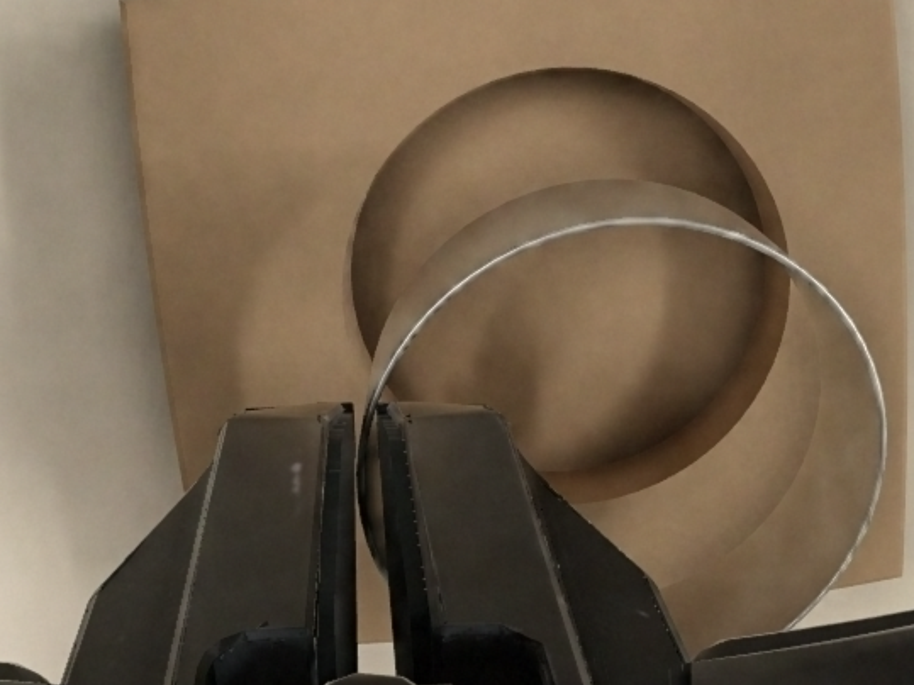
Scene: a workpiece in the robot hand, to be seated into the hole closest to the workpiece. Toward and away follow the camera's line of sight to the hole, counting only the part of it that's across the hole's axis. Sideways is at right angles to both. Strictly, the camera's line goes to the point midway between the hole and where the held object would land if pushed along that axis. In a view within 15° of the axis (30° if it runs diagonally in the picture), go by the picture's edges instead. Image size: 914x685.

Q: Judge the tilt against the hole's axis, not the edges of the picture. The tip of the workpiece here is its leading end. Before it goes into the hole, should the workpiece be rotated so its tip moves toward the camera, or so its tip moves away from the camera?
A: It should be rotated so its tip moves away from the camera.
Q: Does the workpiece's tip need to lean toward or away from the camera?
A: It needs to lean away from the camera.
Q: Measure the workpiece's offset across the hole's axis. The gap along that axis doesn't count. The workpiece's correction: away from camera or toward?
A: Toward the camera.
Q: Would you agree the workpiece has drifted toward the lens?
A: No
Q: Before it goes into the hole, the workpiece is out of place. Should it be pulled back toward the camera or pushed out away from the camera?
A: Pulled back
